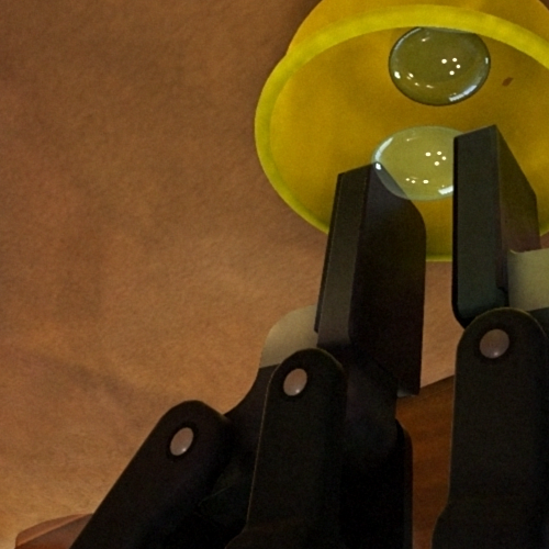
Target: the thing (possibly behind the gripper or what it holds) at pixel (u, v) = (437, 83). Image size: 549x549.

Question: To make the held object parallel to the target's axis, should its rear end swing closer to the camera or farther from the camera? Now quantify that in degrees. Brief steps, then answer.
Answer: Leading end at (426, 151)
10 mm back along its center line: (428, 197)
If it were straight, that would be at (423, 191)
The difference has a component of 7.2 px farther from the camera
At about 3.78 px/mm, that's 7.2 / 3.78 = 1.9 mm
Its rear end leans asin(1.9 / 10) = 11° that way, so its leading end points closer to the camera
So: 11 deg closer
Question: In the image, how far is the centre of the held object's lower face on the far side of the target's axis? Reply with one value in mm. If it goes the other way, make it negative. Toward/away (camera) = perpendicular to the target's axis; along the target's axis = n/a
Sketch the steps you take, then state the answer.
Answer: Leading end at (426, 151), target at (437, 83)
Gap along the axis ≈ 14.5 mm
Pushed straight on, it lands at (429, 99)
Its miss has a component of 16.5 px farther from the camera
Scale that way ≈ 3.87 px/mm
Offset = 16.5 / 3.87 = 4.3 mm
So: 4.3
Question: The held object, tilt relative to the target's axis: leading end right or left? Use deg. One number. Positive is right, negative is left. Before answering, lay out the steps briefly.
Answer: Leading end at (426, 151)
10 mm back along its center line: (428, 197)
If it were straight, that would be at (423, 191)
The difference has a component of 5.3 px right
At about 5.68 px/mm, that's 5.3 / 5.68 = 0.9 mm
Its rear end leans asin(0.9 / 10) = 5° that way, so its leading end points left
So: -5
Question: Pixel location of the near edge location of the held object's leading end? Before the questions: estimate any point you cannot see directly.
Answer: (429, 118)
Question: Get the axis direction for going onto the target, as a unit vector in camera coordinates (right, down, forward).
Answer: [0.09, -0.69, 0.72]
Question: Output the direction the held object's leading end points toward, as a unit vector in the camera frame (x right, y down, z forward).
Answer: [-0.01, -0.82, 0.58]
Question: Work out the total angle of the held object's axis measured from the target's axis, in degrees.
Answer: 12
